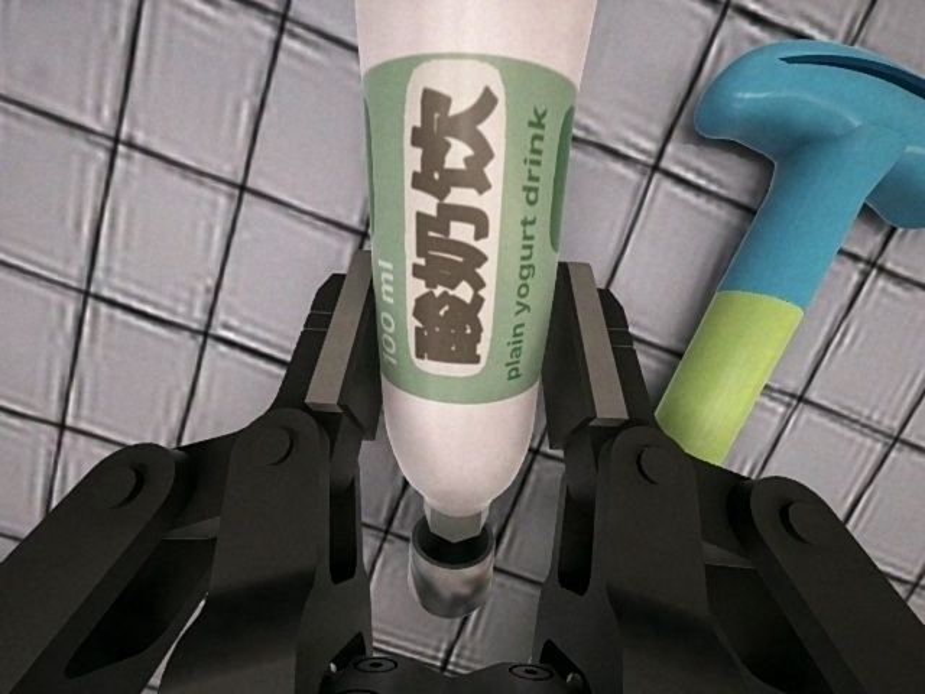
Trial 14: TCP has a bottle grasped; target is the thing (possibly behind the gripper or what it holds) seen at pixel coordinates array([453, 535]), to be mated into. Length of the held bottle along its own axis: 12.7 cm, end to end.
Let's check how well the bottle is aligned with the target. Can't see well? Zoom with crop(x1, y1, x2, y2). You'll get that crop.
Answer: crop(200, 250, 590, 640)
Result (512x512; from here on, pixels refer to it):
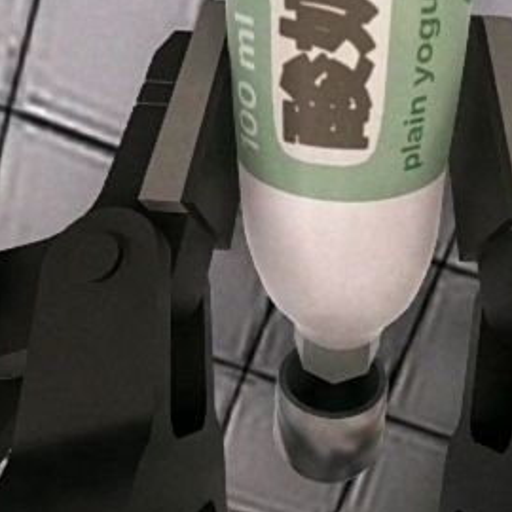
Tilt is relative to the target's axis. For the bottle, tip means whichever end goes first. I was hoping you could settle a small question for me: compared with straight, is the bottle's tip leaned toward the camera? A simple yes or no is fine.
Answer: No
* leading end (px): (336, 342)
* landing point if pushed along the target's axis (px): (335, 357)
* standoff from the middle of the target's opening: 3.8 mm
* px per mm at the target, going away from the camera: 3.2
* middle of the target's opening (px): (332, 374)
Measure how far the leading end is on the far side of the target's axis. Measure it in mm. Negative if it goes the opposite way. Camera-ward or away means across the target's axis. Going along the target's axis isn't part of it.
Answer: 5.7
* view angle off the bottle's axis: 38 degrees
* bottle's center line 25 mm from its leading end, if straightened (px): (342, 243)
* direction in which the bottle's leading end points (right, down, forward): [-0.04, 0.91, 0.42]
